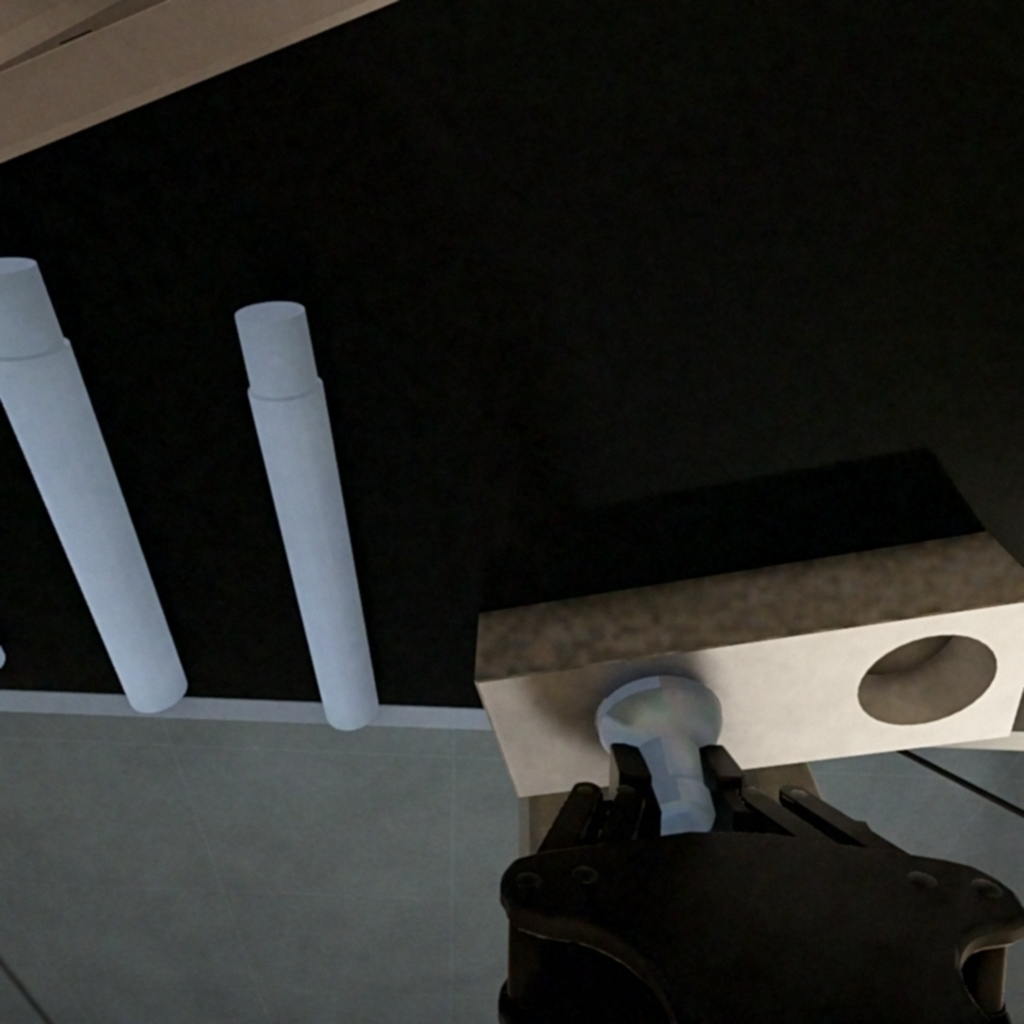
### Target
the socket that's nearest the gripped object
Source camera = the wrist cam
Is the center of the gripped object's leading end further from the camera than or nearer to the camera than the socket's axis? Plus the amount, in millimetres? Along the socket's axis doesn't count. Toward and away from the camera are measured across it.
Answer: Nearer, 3.8 mm
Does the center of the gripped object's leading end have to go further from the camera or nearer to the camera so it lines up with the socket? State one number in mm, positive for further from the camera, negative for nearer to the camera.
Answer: 3.8
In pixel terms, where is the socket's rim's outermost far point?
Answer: (666, 757)
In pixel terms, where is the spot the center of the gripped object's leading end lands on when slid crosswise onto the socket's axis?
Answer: (659, 726)
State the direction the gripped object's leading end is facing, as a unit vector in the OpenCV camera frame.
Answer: [0.01, -0.55, 0.83]
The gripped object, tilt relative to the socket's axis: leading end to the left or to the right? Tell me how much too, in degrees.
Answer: 0 degrees
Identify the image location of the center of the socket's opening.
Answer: (657, 718)
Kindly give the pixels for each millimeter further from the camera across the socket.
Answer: 2.2
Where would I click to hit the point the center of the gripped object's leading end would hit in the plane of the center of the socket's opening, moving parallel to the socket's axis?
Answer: (656, 710)
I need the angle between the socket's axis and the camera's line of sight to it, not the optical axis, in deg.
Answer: 52 degrees
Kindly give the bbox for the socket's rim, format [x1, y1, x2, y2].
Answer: [594, 675, 721, 758]
